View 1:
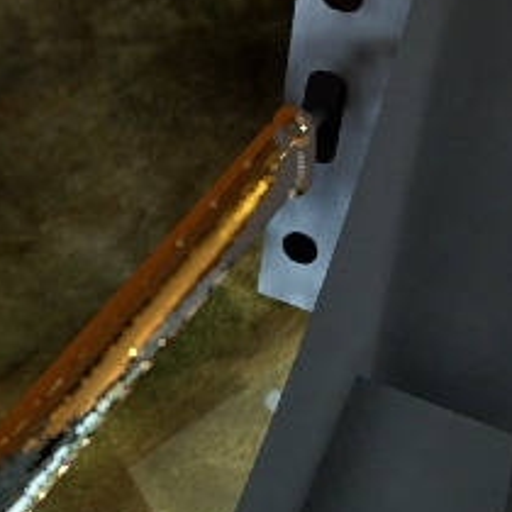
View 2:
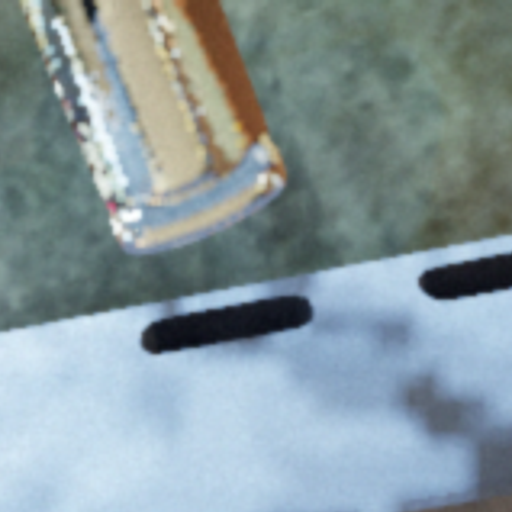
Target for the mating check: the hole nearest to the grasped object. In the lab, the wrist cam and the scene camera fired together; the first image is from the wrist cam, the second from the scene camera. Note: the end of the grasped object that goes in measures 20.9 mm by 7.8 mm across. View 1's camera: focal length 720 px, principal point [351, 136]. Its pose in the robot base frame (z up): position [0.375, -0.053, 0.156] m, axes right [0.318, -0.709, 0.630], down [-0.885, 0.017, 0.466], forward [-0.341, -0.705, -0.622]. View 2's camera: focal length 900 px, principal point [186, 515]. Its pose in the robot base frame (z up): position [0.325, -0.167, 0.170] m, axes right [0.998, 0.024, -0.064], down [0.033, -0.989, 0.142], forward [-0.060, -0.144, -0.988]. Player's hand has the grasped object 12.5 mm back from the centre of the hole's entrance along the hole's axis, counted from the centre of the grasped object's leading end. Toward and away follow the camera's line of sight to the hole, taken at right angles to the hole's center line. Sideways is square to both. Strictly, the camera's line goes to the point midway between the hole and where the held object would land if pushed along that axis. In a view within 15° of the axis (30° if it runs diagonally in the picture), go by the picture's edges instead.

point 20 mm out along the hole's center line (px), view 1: [286, 158]
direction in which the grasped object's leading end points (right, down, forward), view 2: [0.39, 0.76, 0.52]
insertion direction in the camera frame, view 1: [0.30, -0.41, 0.86]
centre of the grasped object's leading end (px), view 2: [211, 230]
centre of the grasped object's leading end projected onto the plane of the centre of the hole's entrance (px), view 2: [227, 324]
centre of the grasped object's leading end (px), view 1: [301, 141]
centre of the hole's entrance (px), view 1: [321, 118]
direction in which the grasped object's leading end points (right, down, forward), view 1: [0.43, -0.55, 0.72]
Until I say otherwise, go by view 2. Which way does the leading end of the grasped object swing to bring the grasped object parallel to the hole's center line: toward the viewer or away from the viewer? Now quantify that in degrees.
away, 6°
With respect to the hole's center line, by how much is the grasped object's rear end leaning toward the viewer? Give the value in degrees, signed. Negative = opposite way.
-6
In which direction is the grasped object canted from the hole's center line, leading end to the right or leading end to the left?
right
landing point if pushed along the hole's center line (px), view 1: [322, 117]
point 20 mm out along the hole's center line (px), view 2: [198, 166]
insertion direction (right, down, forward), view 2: [0.18, 0.75, 0.64]
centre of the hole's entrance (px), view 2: [225, 323]
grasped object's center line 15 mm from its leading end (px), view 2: [160, 103]
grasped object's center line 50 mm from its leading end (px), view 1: [146, 324]
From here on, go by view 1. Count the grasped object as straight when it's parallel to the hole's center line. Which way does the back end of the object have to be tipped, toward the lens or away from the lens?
Toward the lens
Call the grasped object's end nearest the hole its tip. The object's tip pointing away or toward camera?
toward
